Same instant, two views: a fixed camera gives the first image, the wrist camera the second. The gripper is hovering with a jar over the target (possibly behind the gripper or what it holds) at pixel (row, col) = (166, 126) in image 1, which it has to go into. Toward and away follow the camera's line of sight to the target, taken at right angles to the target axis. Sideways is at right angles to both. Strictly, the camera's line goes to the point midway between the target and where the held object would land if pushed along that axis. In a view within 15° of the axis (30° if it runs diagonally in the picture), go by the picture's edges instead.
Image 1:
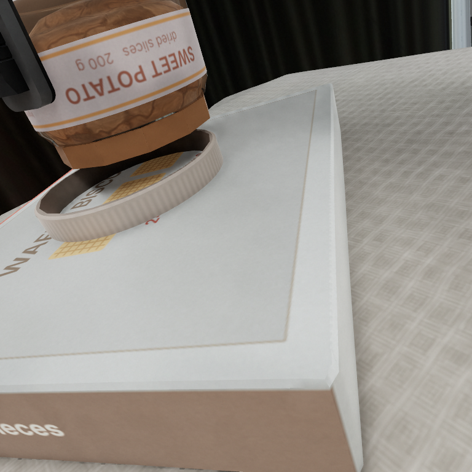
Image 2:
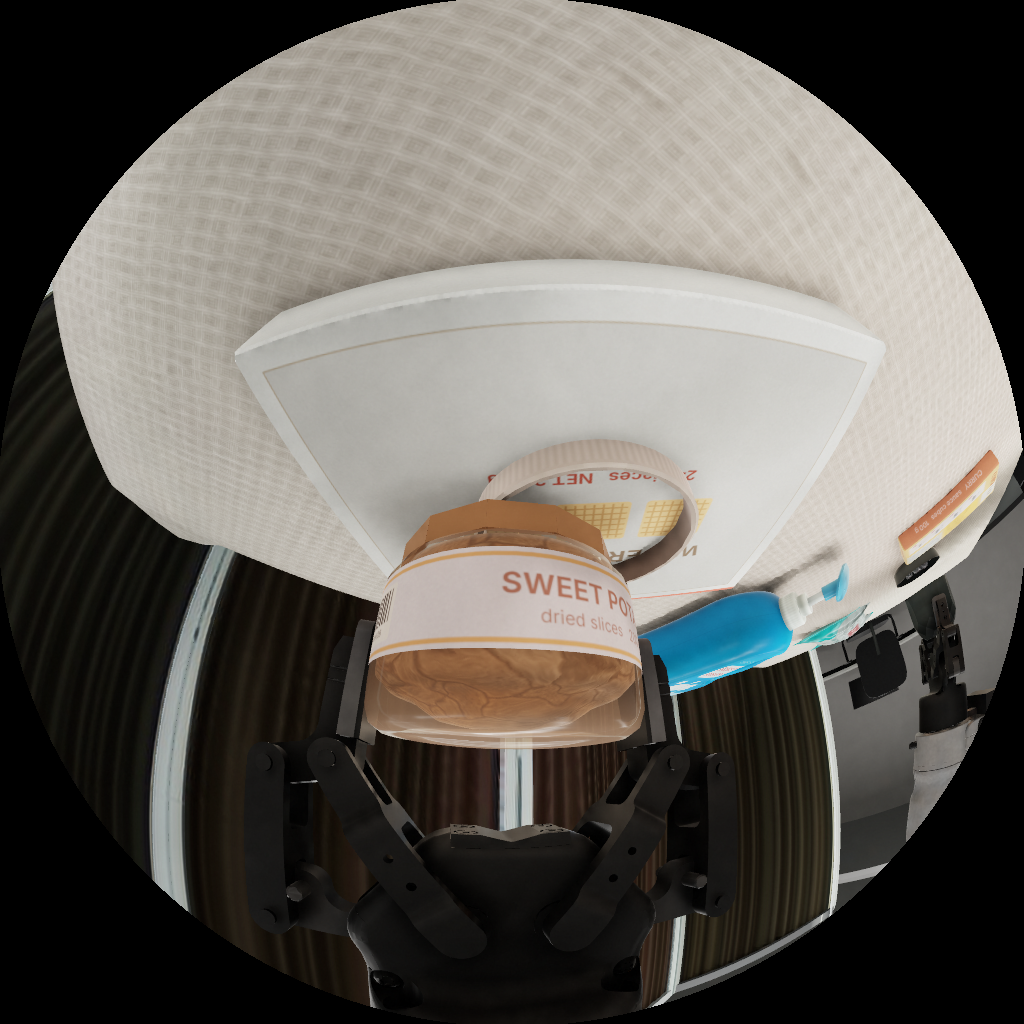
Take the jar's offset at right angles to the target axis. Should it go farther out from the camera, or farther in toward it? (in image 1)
Farther in toward the camera, 28.5 mm.
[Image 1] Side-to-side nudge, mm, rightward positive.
-11.3 mm
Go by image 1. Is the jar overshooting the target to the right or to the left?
right
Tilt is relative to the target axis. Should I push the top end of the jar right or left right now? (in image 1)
Left
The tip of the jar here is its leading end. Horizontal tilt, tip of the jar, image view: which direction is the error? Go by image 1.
Left
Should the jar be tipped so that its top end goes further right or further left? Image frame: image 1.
left
